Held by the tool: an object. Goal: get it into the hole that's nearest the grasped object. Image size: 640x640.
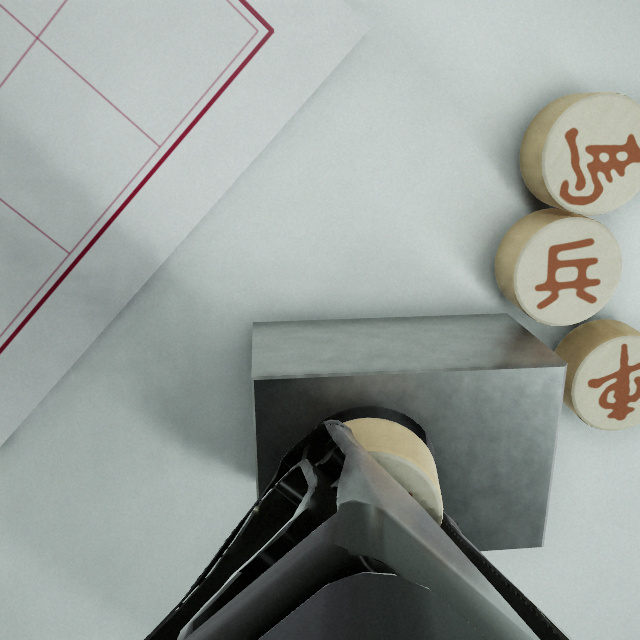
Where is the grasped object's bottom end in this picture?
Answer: (370, 473)

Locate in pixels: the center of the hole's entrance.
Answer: (364, 472)

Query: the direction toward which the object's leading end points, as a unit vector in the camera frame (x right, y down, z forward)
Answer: [0.07, -0.33, 0.94]

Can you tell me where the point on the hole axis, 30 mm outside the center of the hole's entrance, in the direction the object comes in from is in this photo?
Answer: (395, 578)

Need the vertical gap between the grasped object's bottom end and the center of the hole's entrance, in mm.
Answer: 5.1 mm

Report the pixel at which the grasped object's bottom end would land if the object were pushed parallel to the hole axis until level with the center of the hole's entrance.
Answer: (366, 459)

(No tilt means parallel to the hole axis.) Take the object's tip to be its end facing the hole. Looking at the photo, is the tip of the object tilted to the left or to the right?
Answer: To the right.

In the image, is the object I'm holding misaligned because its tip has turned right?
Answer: Yes

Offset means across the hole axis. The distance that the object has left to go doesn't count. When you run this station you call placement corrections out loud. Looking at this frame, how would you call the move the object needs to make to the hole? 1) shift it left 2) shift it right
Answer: 1

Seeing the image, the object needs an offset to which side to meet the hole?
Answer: The left

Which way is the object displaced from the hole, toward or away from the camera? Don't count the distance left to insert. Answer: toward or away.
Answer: toward

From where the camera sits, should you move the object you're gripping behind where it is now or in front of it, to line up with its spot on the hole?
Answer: Behind
